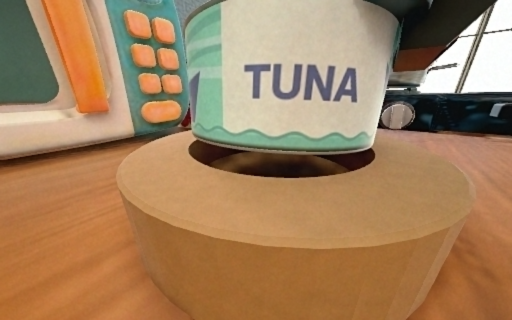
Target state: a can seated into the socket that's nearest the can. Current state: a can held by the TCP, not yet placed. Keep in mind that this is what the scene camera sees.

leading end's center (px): (277, 135)
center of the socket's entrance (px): (276, 141)
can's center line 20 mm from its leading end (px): (280, 82)
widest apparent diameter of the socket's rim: 186 px
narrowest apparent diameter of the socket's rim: 50 px
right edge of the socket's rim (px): (364, 143)
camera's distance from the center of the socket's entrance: 7.2 cm
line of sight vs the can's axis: 81.3°
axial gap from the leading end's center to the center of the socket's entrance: 2 mm
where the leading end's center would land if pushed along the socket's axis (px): (277, 141)

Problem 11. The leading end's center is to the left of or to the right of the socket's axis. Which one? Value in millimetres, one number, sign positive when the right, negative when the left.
0

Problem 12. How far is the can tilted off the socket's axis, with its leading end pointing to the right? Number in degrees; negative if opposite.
-1.2

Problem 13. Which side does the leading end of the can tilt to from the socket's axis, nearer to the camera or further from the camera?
nearer

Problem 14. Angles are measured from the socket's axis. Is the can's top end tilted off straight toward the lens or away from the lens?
Away from the lens, 3.4 degrees.

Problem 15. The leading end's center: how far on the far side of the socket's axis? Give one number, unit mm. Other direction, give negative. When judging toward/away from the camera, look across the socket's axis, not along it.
0
